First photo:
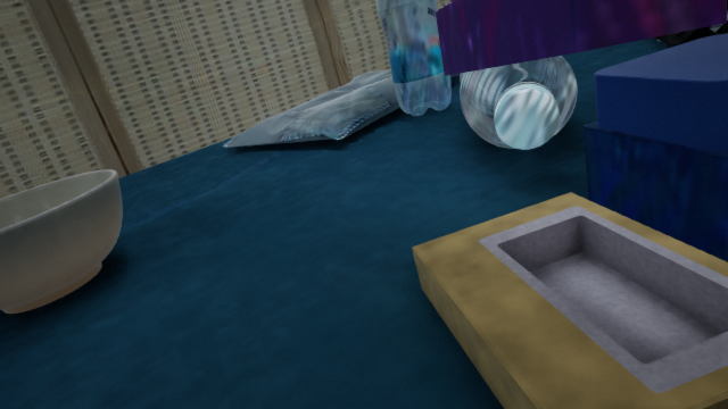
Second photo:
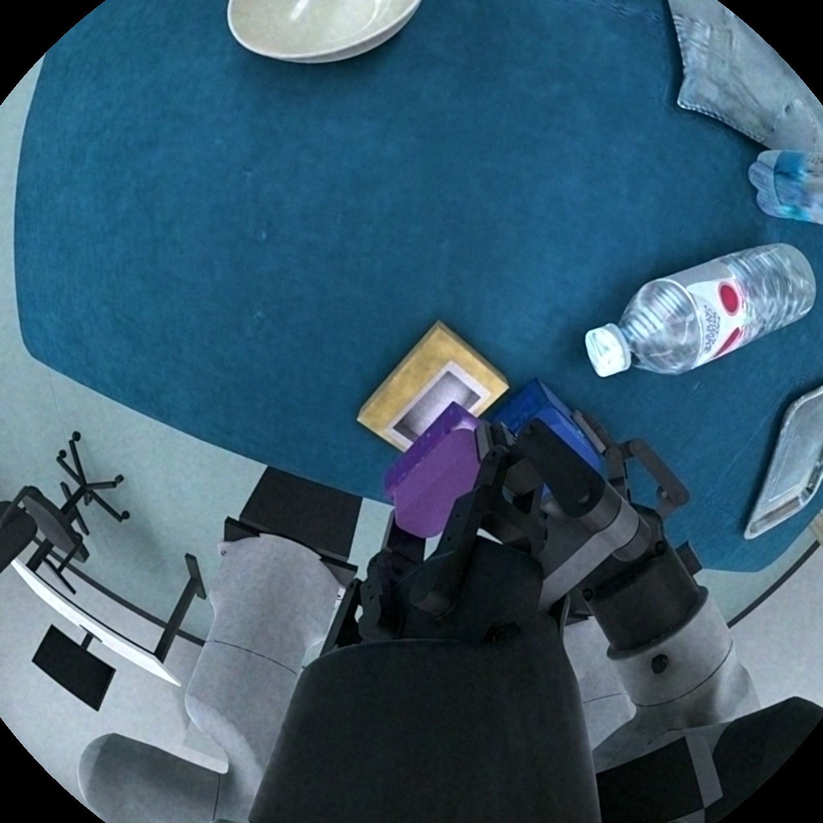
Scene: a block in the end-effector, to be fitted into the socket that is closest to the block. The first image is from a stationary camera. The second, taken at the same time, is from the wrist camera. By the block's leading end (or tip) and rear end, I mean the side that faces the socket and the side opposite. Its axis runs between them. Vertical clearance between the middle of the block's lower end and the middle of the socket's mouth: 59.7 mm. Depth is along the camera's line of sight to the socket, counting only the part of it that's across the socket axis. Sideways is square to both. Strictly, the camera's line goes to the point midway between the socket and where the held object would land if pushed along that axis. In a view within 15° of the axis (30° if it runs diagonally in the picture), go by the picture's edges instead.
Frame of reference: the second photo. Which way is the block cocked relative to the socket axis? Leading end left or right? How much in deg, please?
8° left

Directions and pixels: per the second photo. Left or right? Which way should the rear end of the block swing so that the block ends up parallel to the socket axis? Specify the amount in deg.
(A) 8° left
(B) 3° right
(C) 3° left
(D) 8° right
A

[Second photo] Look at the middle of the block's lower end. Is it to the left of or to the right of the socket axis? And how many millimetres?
1.1 mm right

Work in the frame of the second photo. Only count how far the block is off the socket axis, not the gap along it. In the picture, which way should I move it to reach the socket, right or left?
left

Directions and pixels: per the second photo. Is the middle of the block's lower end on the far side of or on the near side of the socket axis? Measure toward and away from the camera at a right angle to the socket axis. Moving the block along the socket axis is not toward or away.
near side

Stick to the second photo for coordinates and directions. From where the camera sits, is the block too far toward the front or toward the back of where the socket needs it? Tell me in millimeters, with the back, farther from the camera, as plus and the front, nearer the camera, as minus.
-8.8 mm

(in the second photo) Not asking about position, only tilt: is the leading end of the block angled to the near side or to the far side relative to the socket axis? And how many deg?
1° to the far side

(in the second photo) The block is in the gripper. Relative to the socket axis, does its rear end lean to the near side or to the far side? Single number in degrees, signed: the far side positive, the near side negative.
-1
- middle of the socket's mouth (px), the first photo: (604, 271)
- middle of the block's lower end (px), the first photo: (550, 56)
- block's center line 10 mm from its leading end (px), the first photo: (547, 12)
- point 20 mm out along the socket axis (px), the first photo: (600, 206)
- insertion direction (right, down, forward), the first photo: [0.25, 0.90, 0.36]
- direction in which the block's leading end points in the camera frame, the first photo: [0.19, 0.95, 0.25]
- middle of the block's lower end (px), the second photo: (437, 453)
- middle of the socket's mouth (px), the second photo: (435, 413)
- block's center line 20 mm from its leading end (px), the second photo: (442, 475)
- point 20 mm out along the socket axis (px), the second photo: (435, 428)
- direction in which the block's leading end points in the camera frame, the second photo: [-0.08, -0.48, 0.87]
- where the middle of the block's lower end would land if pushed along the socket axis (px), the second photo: (437, 402)
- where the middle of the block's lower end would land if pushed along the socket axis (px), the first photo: (571, 265)

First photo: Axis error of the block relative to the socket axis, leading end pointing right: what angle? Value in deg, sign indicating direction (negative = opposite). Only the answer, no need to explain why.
-1
